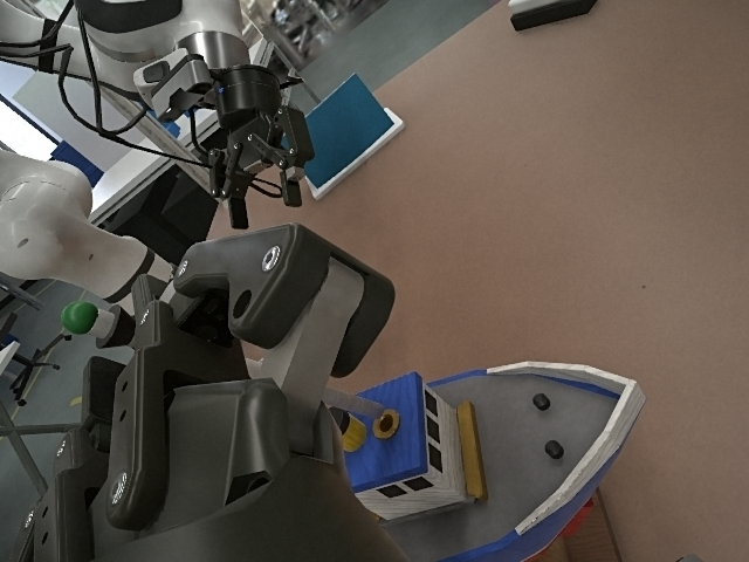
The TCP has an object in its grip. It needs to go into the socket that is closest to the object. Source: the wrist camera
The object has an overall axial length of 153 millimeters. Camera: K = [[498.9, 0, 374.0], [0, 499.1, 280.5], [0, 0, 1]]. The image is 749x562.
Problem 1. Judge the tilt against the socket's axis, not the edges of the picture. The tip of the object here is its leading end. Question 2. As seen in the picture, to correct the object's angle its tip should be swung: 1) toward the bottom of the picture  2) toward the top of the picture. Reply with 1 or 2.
1
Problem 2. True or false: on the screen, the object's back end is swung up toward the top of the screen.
False
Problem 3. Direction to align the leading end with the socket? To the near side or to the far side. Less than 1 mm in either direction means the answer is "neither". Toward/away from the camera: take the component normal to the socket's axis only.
Far side
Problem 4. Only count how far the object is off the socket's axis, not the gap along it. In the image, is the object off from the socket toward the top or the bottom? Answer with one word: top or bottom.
top
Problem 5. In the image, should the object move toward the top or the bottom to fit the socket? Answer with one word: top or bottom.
bottom
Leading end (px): [380, 412]
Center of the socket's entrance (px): [385, 423]
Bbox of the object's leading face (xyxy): [375, 405, 385, 419]
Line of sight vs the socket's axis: 44.4°
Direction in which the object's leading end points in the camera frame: [0.67, 0.38, 0.64]
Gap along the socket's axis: 10.4 mm
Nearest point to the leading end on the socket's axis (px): [373, 414]
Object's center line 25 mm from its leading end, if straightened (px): [350, 389]
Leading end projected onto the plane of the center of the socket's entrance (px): [391, 420]
